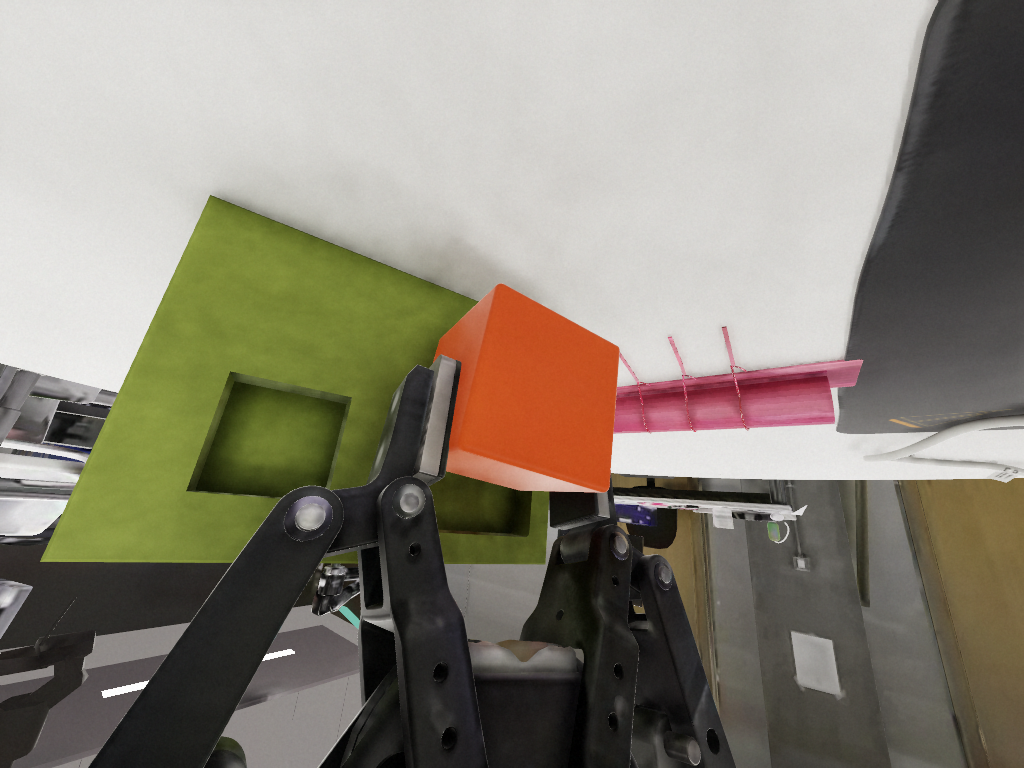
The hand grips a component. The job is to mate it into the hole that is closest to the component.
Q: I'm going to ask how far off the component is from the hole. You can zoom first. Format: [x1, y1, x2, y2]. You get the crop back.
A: [290, 130, 690, 530]
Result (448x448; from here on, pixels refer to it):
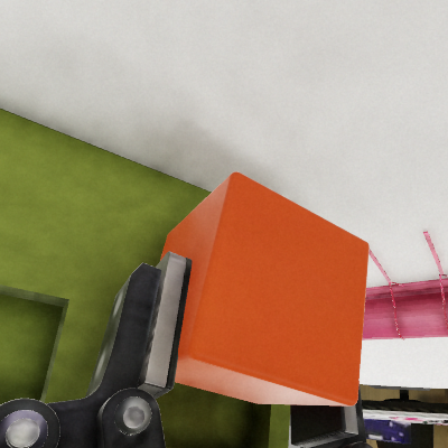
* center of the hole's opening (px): [216, 379]
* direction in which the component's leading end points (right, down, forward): [-0.52, 0.24, 0.82]
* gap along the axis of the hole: 9 mm
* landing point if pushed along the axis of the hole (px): [202, 322]

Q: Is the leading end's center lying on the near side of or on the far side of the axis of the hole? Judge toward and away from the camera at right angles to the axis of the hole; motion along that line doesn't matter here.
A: near side

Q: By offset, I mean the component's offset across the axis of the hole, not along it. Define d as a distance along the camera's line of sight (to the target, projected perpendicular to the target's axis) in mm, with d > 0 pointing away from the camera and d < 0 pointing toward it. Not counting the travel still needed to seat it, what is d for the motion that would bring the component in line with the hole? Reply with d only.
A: 2

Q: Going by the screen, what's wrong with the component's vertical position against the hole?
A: It's high

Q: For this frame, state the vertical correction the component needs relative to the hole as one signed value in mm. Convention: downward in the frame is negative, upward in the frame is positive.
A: -22 mm

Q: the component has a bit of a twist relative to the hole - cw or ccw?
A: cw

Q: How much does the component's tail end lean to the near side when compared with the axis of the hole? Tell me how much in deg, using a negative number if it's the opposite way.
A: 1
